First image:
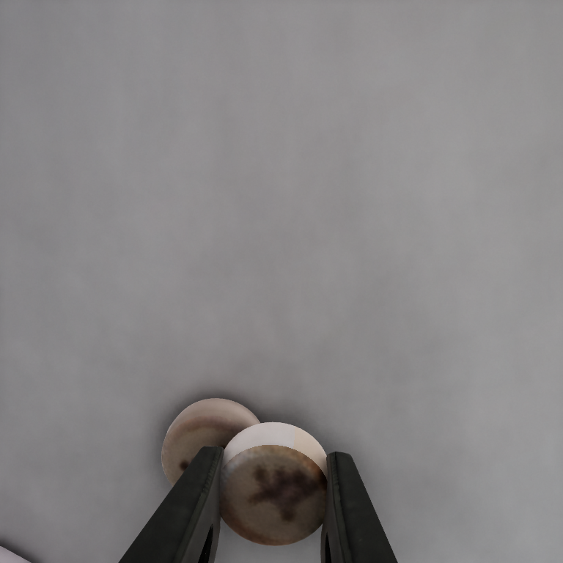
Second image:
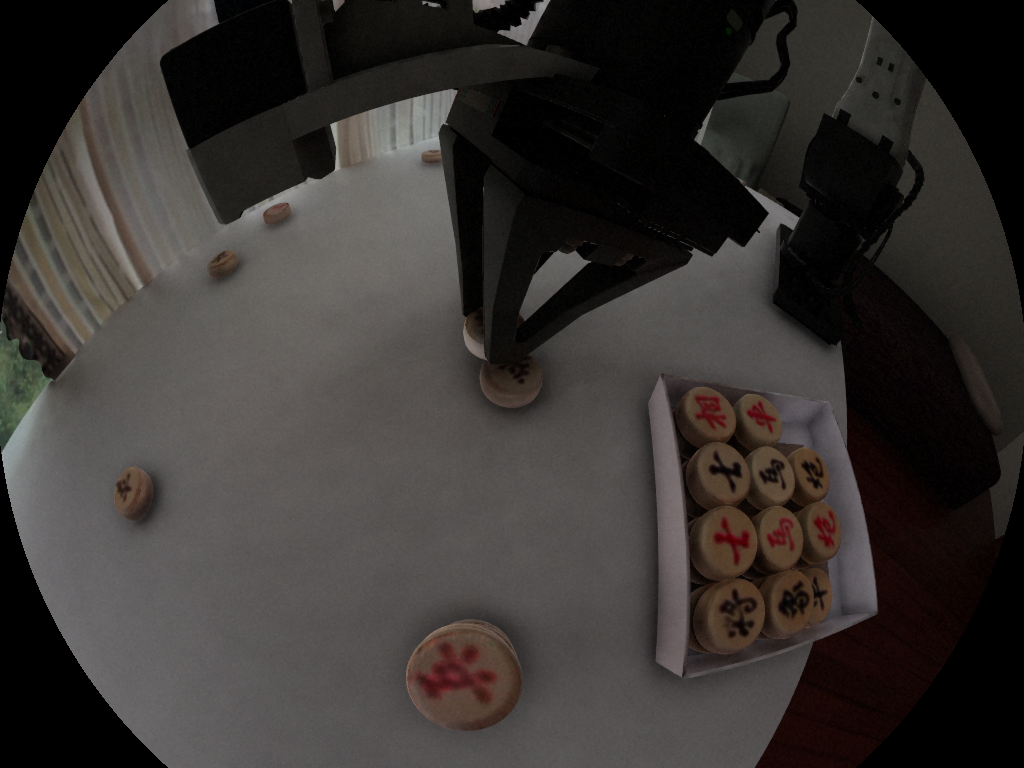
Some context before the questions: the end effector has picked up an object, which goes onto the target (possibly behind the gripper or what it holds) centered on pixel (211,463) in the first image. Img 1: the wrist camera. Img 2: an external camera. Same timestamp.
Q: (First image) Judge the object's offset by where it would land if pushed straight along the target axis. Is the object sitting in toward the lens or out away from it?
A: in

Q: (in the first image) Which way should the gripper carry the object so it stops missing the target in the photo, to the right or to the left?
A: It should carry it to the left.

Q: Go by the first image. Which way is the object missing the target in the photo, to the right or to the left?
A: It's missing it to the right.

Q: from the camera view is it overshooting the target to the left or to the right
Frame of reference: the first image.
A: to the right
